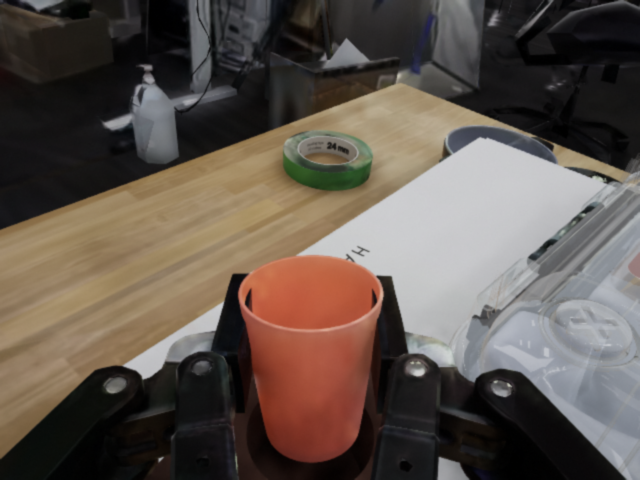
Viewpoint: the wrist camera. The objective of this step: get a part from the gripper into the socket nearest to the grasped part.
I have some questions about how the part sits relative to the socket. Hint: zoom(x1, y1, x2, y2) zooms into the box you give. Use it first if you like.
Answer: zoom(180, 220, 440, 480)
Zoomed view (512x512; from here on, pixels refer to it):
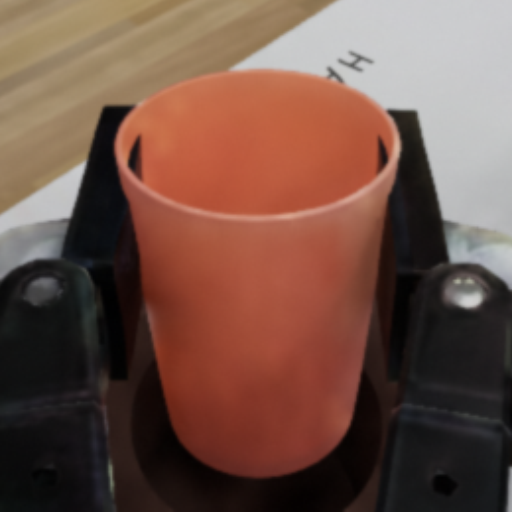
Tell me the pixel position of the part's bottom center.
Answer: (262, 407)
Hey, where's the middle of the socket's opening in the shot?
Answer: (257, 415)
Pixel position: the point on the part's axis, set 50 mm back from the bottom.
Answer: (258, 147)
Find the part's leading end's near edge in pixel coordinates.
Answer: (250, 483)
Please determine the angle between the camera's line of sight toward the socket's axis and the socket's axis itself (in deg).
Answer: 33 degrees
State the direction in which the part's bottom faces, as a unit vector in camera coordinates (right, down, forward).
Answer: [0.01, 0.90, 0.43]
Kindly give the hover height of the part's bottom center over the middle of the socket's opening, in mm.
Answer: 4 mm
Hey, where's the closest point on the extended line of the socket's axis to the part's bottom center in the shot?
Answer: (259, 403)
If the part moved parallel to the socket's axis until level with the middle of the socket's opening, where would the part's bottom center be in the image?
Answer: (260, 420)
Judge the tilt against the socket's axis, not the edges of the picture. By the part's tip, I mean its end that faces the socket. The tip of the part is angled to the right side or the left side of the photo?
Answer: It is angled to the right side.
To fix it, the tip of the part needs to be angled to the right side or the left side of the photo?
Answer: It needs to be angled to the left side.
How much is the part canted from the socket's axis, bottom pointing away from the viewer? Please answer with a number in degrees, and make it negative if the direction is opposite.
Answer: -11
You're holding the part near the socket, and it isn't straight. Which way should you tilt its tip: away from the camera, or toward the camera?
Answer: away
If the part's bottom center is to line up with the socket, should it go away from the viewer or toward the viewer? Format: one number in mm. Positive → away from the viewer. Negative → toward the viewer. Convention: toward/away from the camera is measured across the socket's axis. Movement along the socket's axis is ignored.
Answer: 1
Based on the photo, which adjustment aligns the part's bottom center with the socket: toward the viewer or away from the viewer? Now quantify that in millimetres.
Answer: Away, 1 mm
